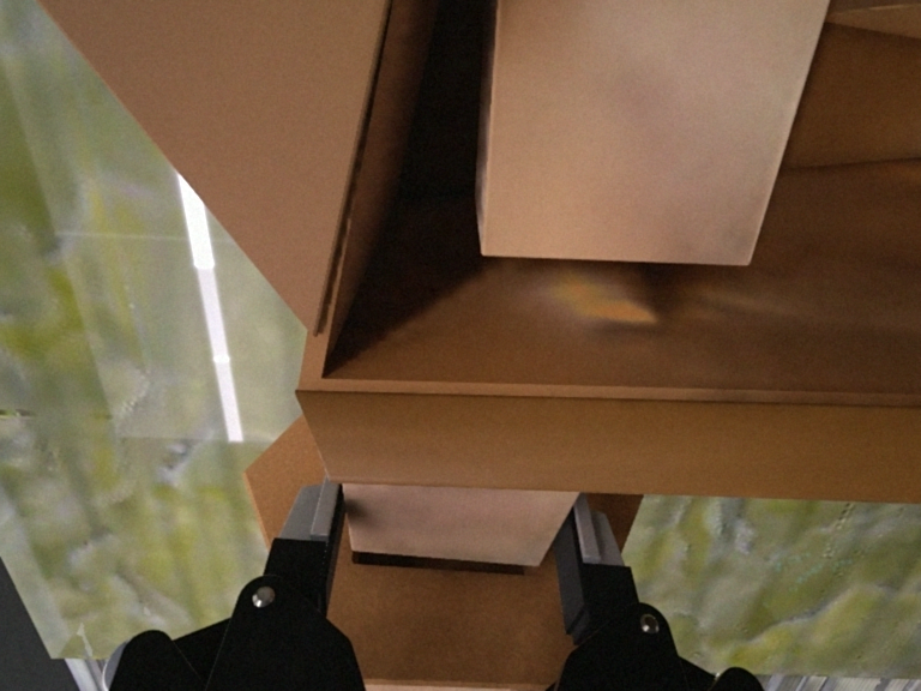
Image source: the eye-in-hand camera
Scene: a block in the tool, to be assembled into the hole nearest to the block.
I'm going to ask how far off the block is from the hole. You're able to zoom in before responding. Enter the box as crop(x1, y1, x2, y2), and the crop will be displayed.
crop(180, 290, 580, 690)
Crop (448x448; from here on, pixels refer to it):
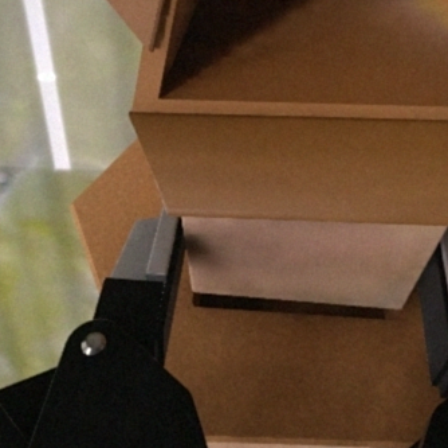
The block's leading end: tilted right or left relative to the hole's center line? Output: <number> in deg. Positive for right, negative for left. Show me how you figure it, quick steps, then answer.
Leading end at (301, 203)
10 mm back along its center line: (304, 187)
If it were straight, that would be at (304, 185)
The difference has a component of 0.9 px right
At about 3.46 px/mm, that's 0.9 / 3.46 = 0.3 mm
Its back end leans asin(0.3 / 10) = 2° that way, so its leading end points left
=> -2
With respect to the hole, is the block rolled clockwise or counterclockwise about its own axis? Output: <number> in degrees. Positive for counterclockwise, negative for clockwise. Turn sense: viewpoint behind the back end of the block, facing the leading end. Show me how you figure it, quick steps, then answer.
Across its leading end, its midline runs from (206, 196) to (395, 210)
Matched to the hole, that would run from (206, 197) to (395, 209)
So it's rolled about 0°
=> 0
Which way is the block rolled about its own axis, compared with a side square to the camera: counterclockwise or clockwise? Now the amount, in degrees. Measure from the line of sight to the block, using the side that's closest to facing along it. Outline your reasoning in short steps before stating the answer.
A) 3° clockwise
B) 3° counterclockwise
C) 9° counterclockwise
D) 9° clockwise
Across its leading end, its midline runs from (206, 196) to (395, 210)
Square to the camera, that would run from (209, 183) to (394, 223)
So it's rolled about 9° counterclockwise
=> C
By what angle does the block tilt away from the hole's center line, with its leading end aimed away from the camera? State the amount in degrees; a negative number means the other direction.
3
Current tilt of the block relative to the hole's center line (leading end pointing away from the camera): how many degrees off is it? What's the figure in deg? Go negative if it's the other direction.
3
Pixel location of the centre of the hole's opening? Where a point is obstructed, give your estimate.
(299, 216)
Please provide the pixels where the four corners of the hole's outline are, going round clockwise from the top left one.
(216, 132), (385, 142), (400, 319), (190, 310)
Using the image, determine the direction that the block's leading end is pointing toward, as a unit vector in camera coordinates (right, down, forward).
[-0.11, 0.63, 0.77]
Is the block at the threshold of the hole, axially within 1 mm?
No
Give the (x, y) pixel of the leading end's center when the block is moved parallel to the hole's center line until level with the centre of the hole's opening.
(299, 217)
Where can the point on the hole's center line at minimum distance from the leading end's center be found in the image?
(301, 202)
